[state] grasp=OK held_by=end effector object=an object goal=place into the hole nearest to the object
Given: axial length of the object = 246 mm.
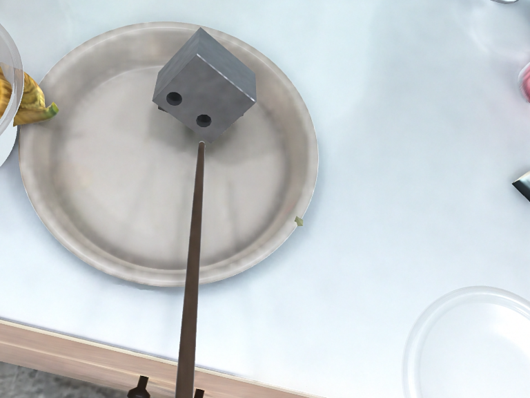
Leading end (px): [201, 143]
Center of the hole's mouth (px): [203, 120]
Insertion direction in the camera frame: [-0.04, -0.67, 0.74]
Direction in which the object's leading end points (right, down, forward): [-0.04, -0.71, 0.71]
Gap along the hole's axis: 21 mm
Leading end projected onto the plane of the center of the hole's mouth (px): [203, 123]

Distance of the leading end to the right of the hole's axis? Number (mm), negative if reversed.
0

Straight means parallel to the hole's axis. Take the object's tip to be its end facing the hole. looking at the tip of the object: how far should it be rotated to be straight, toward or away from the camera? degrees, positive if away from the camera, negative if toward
+3°

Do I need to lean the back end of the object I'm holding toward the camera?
Yes.

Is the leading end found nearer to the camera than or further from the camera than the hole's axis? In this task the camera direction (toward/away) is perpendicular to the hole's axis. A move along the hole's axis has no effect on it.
Further

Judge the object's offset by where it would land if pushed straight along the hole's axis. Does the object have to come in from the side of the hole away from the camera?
Yes
